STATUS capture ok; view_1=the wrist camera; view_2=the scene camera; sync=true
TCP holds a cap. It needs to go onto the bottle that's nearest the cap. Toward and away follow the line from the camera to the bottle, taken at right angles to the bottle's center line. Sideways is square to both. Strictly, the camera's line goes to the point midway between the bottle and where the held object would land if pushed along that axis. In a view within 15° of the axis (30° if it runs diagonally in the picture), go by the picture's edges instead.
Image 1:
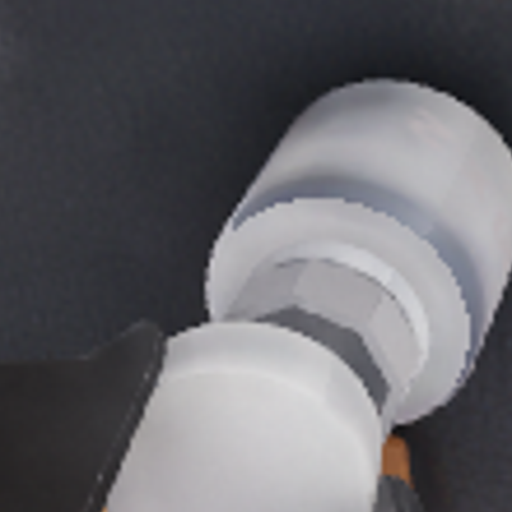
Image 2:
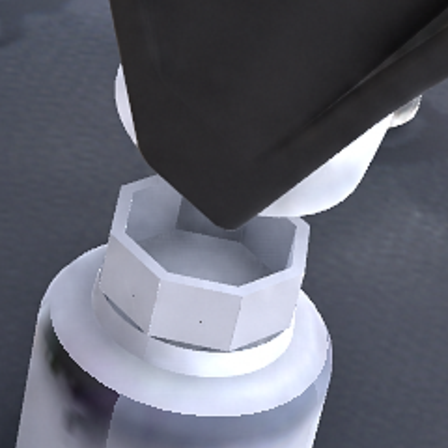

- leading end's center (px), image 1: [250, 433]
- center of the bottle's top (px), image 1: [303, 381]
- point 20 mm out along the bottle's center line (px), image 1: [242, 493]
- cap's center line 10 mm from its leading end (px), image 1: [234, 485]
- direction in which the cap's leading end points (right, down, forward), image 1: [0.18, -0.51, 0.84]
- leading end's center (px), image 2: [238, 129]
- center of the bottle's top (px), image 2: [212, 229]
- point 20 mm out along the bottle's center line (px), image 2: [249, 72]
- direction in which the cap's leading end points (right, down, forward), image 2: [-0.39, 0.68, 0.63]
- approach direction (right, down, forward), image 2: [-0.25, 0.80, 0.54]
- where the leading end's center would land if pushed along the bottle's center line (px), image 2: [217, 217]
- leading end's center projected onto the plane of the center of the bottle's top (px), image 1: [285, 371]
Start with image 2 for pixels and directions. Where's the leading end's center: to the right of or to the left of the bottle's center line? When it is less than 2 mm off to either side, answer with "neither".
neither
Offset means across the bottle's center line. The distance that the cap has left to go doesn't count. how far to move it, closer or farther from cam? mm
closer, 2.2 mm
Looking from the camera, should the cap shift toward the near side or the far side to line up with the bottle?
Near side
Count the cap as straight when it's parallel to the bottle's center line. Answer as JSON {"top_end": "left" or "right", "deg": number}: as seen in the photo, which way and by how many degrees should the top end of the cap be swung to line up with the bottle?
{"top_end": "left", "deg": 9}
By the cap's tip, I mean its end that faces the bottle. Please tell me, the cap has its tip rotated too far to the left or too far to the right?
Too far to the left.
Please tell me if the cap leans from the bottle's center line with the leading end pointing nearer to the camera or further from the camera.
further
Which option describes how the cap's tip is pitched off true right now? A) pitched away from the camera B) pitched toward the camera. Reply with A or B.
A
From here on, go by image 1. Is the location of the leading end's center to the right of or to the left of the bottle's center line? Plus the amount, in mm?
left, 2.2 mm
